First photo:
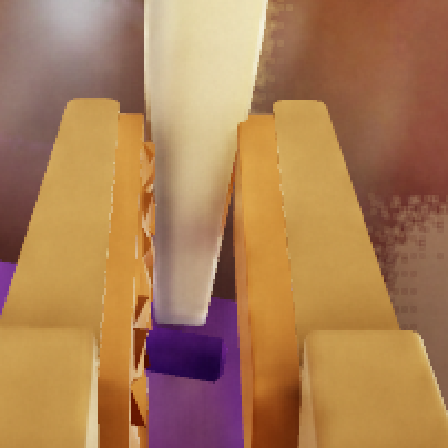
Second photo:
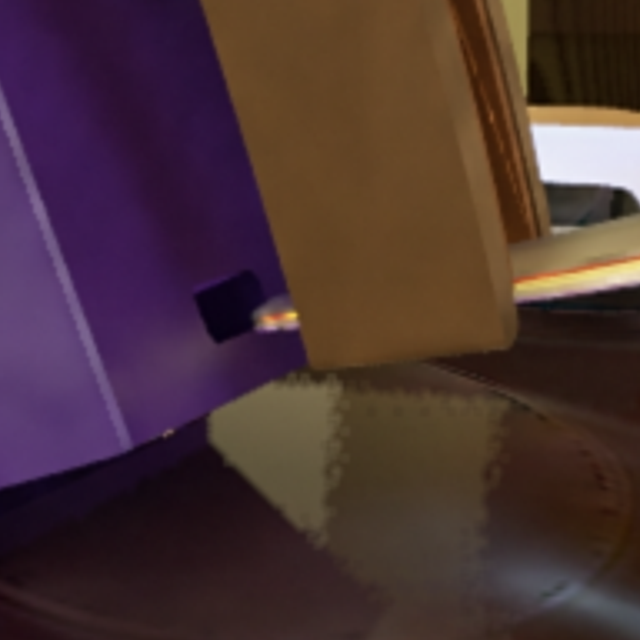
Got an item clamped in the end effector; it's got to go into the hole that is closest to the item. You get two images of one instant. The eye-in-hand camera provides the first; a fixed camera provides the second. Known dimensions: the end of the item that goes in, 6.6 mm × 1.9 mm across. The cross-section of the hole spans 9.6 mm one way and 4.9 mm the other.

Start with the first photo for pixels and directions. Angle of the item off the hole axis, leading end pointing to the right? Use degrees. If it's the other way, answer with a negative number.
0
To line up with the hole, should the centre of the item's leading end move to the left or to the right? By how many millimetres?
Left, 0.5 mm
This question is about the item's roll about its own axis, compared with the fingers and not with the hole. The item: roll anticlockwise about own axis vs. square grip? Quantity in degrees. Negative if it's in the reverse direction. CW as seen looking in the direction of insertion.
0
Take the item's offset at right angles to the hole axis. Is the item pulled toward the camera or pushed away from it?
pushed
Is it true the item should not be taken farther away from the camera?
Yes
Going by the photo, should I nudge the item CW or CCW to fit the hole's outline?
Nudge it 9° CW.
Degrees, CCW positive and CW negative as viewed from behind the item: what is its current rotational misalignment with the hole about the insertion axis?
9°
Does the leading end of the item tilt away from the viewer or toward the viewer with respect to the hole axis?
Toward
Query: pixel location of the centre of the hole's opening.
(172, 352)
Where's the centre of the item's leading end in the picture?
(180, 318)
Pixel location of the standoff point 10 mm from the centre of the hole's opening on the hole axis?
(177, 279)
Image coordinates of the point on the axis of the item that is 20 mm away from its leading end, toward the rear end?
(195, 128)
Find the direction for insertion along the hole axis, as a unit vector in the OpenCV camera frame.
[-0.05, 0.76, 0.65]
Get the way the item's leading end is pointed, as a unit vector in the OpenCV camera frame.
[-0.06, 0.87, 0.48]
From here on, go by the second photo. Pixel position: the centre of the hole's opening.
(234, 305)
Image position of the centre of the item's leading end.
(266, 313)
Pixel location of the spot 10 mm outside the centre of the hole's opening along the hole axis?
(334, 262)
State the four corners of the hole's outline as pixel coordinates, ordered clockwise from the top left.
(189, 287), (253, 267), (275, 321), (212, 346)
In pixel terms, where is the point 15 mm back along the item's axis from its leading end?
(442, 284)
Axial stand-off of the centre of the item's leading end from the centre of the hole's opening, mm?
2.8 mm
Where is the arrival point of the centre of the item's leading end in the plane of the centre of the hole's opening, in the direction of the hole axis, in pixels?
(239, 324)
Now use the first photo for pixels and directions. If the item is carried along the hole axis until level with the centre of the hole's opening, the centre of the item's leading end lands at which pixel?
(178, 338)
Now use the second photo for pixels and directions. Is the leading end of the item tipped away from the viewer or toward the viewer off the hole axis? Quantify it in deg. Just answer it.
Toward, 1°
